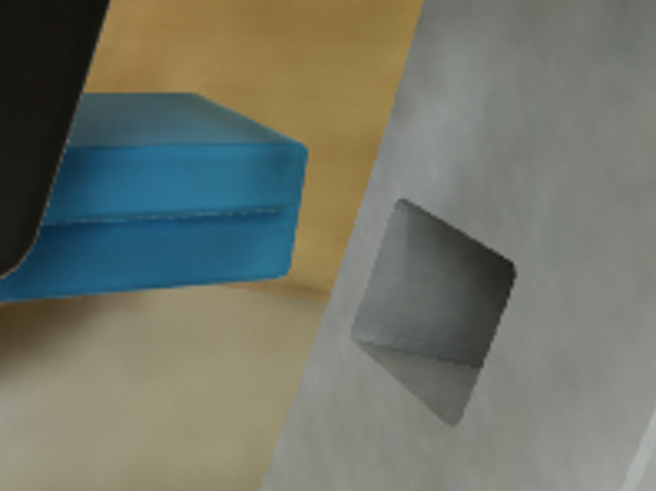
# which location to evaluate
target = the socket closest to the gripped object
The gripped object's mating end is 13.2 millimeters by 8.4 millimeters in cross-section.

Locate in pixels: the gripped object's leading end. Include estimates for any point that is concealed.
(243, 180)
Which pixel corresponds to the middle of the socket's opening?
(426, 305)
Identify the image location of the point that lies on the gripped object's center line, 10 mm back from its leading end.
(95, 185)
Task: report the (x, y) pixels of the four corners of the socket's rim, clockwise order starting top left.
(397, 194), (520, 266), (456, 433), (348, 337)
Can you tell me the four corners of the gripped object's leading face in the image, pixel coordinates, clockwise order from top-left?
(197, 89), (315, 144), (293, 283), (183, 210)
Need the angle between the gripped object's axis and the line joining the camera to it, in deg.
57.3
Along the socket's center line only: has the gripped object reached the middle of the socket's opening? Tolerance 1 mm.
No
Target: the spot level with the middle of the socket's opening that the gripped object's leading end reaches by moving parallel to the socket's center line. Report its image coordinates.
(440, 231)
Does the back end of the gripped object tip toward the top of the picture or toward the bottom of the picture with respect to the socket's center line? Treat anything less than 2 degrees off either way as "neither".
Down
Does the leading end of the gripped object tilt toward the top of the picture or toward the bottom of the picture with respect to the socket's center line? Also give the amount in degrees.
13.2 degrees up
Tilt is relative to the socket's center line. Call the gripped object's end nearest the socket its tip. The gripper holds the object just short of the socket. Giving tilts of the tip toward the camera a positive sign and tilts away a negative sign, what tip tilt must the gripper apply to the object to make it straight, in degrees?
+7.9°
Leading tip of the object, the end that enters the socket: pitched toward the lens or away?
Away
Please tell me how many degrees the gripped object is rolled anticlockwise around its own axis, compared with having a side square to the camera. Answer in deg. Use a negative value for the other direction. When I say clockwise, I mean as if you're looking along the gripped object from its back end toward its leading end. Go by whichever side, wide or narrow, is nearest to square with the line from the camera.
-17.7
